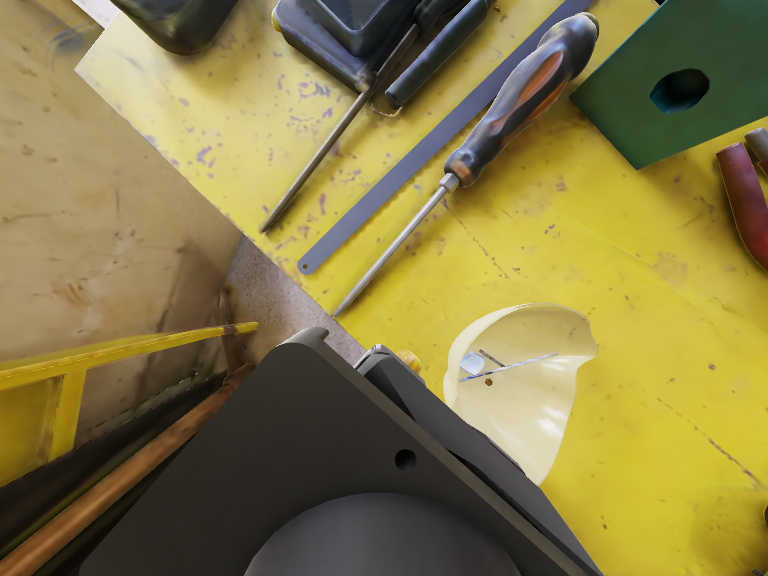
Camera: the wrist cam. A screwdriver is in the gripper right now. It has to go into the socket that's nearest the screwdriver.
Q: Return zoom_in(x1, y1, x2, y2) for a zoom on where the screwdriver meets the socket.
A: zoom_in(308, 0, 768, 460)
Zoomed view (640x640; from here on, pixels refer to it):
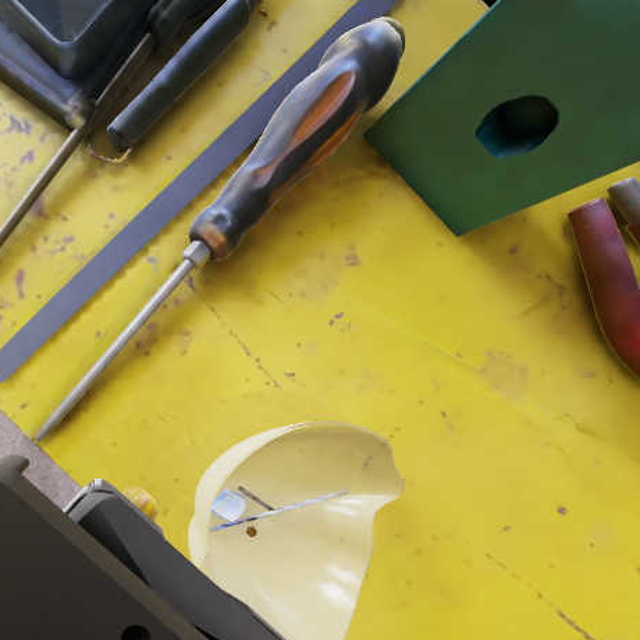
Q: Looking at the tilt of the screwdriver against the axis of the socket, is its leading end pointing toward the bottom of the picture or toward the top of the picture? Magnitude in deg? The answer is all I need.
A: 4 degrees up
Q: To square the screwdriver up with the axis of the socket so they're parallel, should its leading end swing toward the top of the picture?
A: no
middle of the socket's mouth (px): (513, 128)
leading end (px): (148, 494)
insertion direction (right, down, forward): [0.71, -0.70, -0.06]
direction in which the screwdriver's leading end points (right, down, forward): [0.66, -0.75, -0.05]
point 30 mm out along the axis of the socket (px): (455, 184)
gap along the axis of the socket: 207.9 mm
